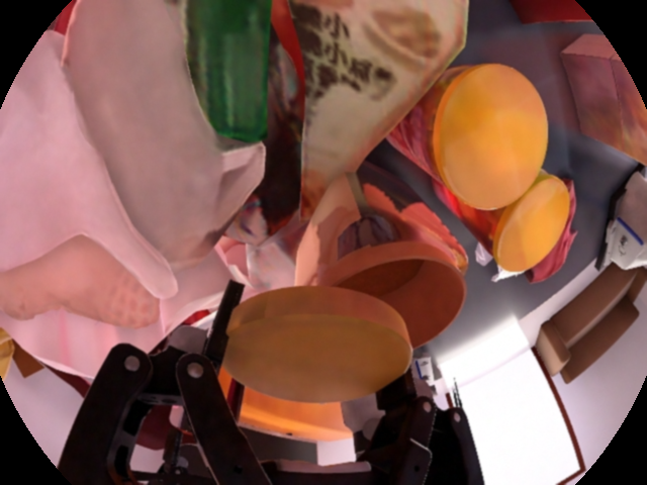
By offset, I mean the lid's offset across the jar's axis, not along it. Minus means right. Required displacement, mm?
-35.4 mm

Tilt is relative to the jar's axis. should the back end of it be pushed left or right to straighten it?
right

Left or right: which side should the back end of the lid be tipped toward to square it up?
Right

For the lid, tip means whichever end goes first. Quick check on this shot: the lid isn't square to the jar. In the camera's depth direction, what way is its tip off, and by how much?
Away from the camera, 2°

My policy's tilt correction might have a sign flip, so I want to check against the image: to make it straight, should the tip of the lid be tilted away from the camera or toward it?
The tip should be tilted toward the camera.

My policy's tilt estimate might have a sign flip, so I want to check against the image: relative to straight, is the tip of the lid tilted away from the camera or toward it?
The tip is tilted away from the camera.
